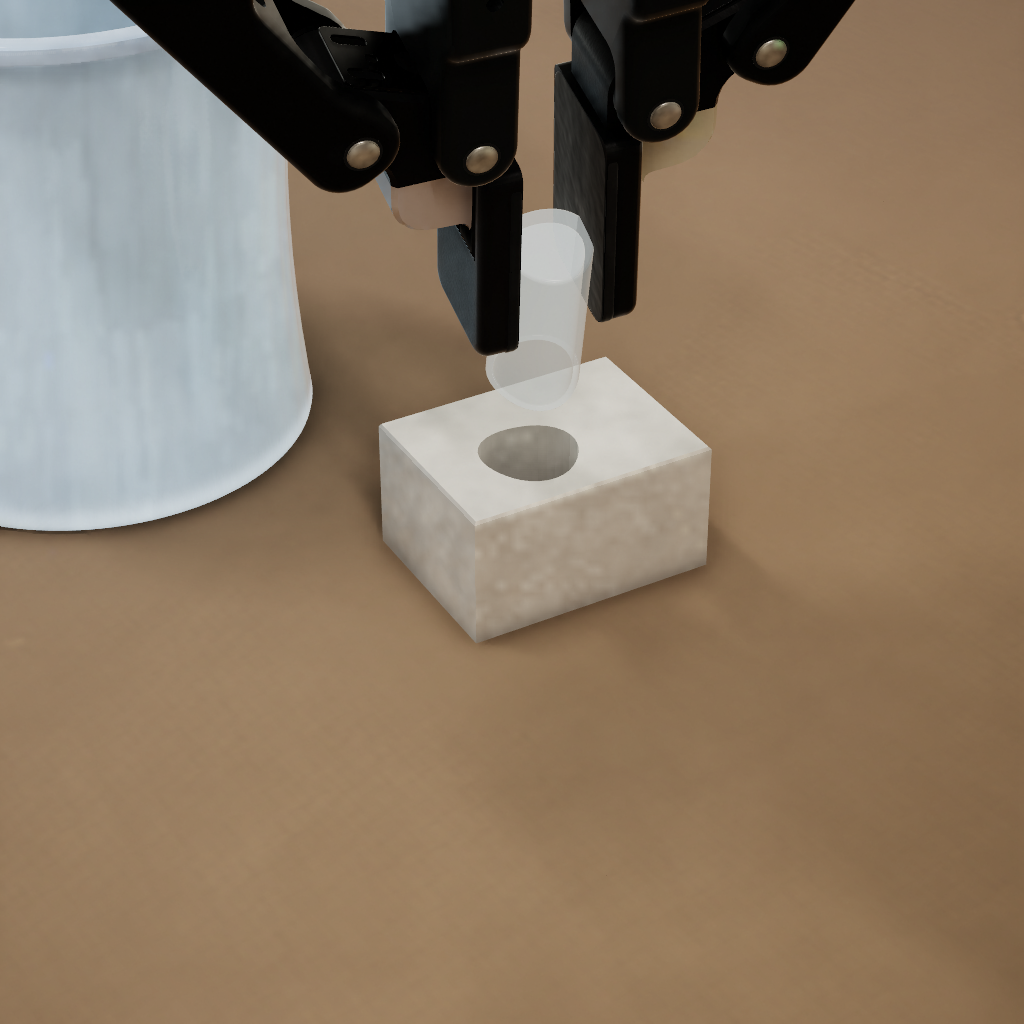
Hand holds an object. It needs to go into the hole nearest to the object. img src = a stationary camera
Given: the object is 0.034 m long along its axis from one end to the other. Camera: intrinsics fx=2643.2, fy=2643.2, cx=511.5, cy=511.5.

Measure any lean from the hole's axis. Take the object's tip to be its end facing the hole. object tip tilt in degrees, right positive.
-4

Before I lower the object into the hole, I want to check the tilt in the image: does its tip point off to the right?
No

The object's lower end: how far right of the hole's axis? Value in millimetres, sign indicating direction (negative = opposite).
1

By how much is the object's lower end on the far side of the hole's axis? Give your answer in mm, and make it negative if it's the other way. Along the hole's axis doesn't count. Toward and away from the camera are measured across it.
0

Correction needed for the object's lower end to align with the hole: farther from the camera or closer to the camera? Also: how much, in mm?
0 mm

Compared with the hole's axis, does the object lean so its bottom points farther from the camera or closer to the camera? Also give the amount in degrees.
23° farther
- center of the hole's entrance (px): (530, 452)
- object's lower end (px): (534, 371)
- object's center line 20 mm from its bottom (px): (542, 298)
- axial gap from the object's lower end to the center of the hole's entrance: 16 mm
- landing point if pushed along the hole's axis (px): (534, 452)
